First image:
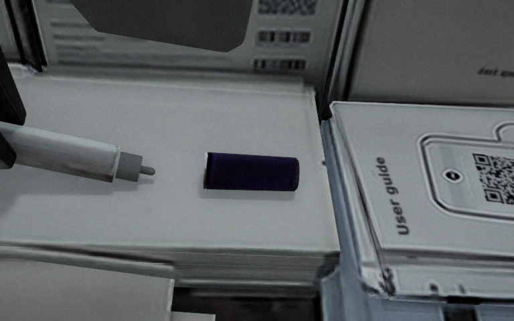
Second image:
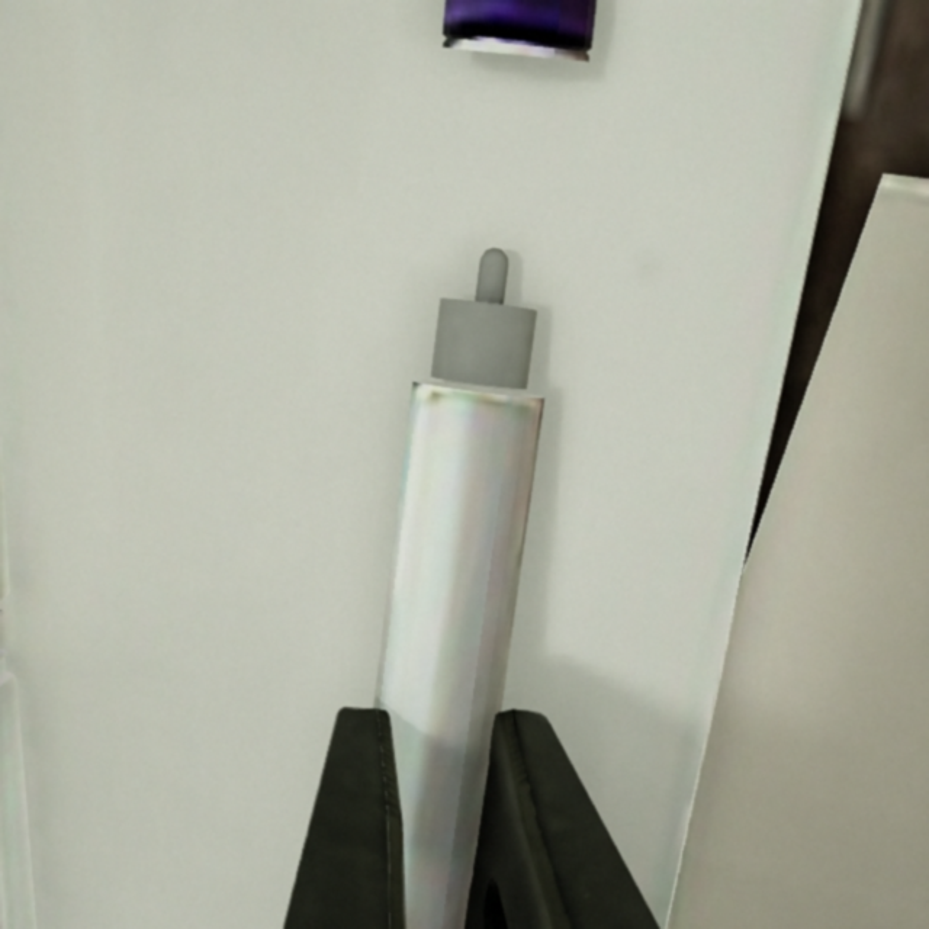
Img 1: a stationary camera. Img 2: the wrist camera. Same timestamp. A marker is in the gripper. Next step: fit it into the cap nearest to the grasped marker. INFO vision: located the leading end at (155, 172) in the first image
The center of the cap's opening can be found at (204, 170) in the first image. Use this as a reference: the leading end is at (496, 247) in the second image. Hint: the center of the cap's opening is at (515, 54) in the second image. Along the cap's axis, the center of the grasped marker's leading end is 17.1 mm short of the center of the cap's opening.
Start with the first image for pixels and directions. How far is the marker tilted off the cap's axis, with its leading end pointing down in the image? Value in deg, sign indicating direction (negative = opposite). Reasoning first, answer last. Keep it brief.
Leading end at (155, 172)
30 mm back along its center line: (65, 154)
If it were straight, that would be at (67, 168)
The difference has a component of 14.1 px up in the image
At about 2.95 px/mm, that's 14.1 / 2.95 = 4.8 mm
Its back end leans asin(4.8 / 30) = 9° that way, so its leading end points down in the image
Answer: +9
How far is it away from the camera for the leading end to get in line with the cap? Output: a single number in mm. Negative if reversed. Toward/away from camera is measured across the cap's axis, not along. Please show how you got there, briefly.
The first image: leading end at (155, 172), cap at (204, 170)
The second image: leading end at (496, 247), cap at (515, 54)
Let g be the gap along the axis, d the offset away from the first image's camera, and s the offset downward in the first image
s ≈ 1.4 mm
In the first image it looks 17.1 mm out along the axis: 1.0 g - 0.03 d = 17.1
In the second image it looks 0.1 mm across the axis (right is positive): -0.55 d + 0.83 s = 0.1
Solving: g = 17.2 mm, d = 1.9 mm
Answer: -1.9
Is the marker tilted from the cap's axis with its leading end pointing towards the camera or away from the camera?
Away
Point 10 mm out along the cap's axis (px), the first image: (175, 169)
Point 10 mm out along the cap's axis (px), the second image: (503, 173)
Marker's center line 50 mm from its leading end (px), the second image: (430, 754)
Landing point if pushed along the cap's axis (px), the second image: (516, 54)
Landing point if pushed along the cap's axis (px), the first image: (204, 174)
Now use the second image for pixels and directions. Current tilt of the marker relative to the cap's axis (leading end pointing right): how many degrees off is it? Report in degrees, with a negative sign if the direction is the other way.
+1
